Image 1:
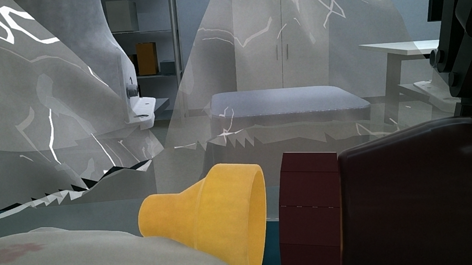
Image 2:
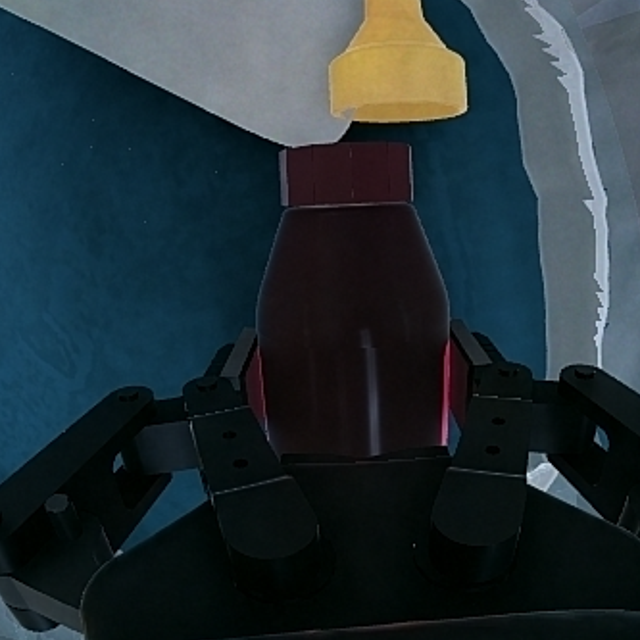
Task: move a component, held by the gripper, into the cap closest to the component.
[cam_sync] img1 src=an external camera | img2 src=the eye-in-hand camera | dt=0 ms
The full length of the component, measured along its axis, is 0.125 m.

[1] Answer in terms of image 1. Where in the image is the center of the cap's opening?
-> (257, 222)
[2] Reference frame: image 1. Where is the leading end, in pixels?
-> (285, 211)
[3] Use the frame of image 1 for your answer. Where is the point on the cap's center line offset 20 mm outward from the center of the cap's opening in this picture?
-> (313, 226)
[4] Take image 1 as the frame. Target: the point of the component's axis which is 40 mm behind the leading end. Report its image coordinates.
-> (428, 216)
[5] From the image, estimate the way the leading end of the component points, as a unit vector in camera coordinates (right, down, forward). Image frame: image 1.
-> [-0.97, 0.01, 0.23]
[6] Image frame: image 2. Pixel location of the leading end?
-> (345, 148)
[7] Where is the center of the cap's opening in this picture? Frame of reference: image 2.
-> (399, 113)
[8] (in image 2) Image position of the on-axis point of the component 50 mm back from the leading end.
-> (353, 322)
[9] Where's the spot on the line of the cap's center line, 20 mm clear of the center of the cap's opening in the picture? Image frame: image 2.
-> (401, 176)
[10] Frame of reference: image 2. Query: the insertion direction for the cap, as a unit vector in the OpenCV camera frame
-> [-0.04, -0.99, -0.13]
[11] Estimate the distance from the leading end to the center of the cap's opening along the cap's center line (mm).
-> 12.1 mm
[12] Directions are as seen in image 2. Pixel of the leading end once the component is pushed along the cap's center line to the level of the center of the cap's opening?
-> (343, 106)
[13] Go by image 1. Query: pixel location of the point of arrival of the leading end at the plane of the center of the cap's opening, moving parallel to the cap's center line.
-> (246, 209)
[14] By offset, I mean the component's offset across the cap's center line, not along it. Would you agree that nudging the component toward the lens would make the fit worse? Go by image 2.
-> Yes
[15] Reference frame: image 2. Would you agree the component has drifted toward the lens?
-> Yes
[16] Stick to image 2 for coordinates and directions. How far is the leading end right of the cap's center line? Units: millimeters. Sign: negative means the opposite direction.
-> -16.4
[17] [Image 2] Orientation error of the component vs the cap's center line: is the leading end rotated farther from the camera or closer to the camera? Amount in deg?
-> Farther, 1 degree
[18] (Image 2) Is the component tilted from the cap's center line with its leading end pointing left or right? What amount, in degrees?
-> Left, 1 degree
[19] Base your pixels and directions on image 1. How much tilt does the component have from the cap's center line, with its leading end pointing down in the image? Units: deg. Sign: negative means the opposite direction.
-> 1
